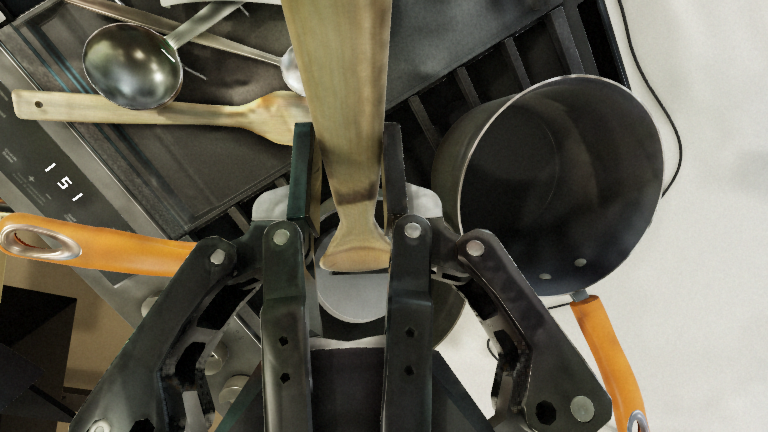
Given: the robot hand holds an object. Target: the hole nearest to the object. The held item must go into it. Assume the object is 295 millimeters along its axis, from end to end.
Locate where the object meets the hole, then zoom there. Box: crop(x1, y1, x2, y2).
crop(270, 110, 520, 360)
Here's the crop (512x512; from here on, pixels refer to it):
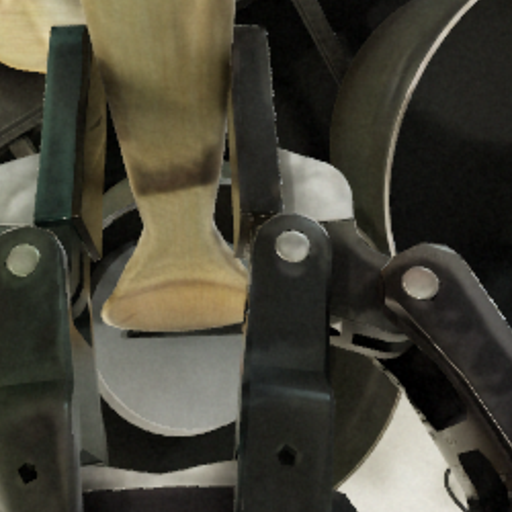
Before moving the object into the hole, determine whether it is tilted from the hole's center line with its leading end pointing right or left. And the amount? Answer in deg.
11° right
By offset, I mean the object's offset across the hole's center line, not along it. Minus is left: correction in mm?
3.6 mm
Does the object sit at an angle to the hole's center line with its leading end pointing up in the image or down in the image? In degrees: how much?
1° down
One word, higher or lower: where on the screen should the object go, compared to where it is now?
higher
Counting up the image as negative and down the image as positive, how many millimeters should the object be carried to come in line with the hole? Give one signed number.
-2.6 mm
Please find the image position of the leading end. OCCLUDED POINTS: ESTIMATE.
[187, 325]
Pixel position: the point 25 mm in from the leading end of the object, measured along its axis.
[185, 311]
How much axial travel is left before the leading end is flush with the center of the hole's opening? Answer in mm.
Unclear at this size: probably 0 to 30 mm. A closer look would help.
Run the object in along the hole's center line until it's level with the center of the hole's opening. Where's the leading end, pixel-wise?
[182, 331]
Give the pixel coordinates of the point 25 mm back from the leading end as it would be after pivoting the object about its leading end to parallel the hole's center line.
[197, 312]
